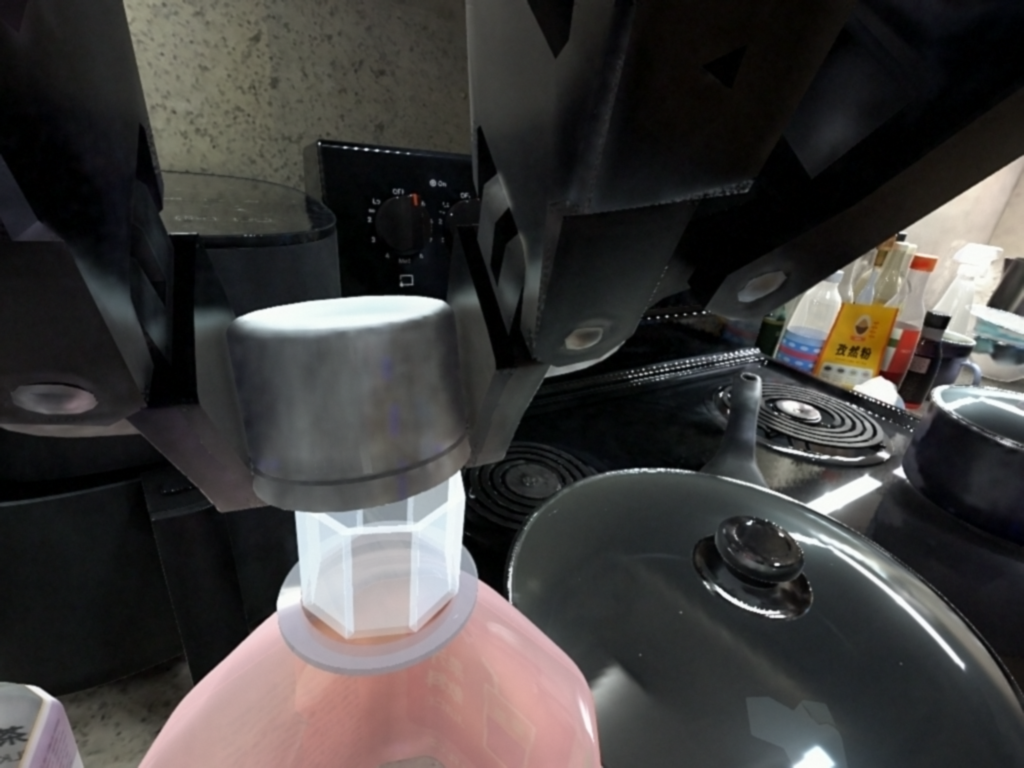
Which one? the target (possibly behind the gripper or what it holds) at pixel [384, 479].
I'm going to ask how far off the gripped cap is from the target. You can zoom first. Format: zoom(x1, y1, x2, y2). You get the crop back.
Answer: zoom(120, 190, 540, 610)
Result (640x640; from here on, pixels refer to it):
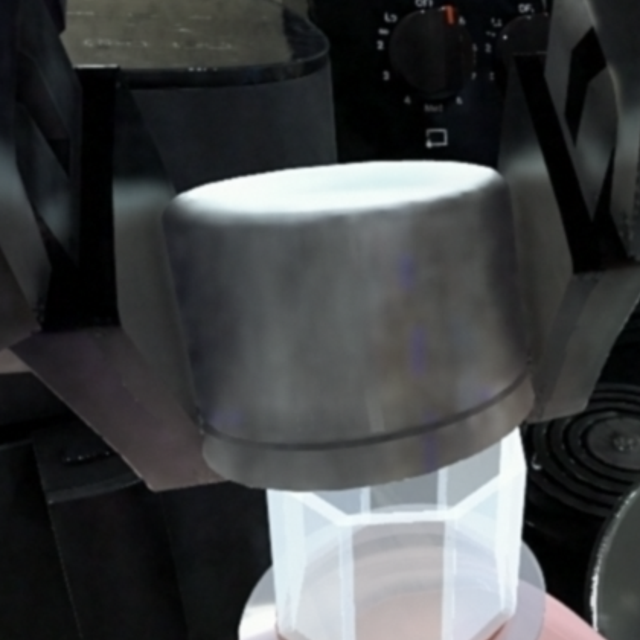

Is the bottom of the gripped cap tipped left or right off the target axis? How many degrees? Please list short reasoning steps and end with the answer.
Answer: Bottom at (378, 413)
20 mm back along its center line: (349, 217)
If it were straight, that would be at (374, 225)
The difference has a component of 25.8 px left
At about 11.41 px/mm, that's 25.8 / 11.41 = 2.3 mm
Its tail end leans asin(2.3 / 20) = 7° that way, so its bottom points right
Final answer: Right, 7°

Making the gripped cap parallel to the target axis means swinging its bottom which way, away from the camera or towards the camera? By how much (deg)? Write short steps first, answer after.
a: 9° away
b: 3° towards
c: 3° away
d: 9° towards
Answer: If it were straight, the gripped cap would be seen about 57° from end-on
It's seen about 66° from end-on
Its tail end leans 66 - 57 = 9° away from the camera, so its bottom points towards the camera
Final answer: a

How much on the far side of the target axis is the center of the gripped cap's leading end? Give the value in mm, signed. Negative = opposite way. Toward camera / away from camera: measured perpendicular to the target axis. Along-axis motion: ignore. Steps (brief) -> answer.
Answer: Bottom at (378, 413), target at (403, 441)
Gap along the axis ≈ 3.9 mm
Pushed straight on, it lands at (378, 445)
Its miss has a component of 2.8 px towards the camera
Scale that way ≈ 5.66 px/mm
Offset = 2.8 / 5.66 = 0.5 mm
Final answer: -0.5
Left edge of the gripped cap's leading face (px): (206, 438)
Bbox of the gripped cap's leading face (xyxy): [204, 353, 534, 499]
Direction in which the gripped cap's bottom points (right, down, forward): [0.05, 0.95, 0.30]
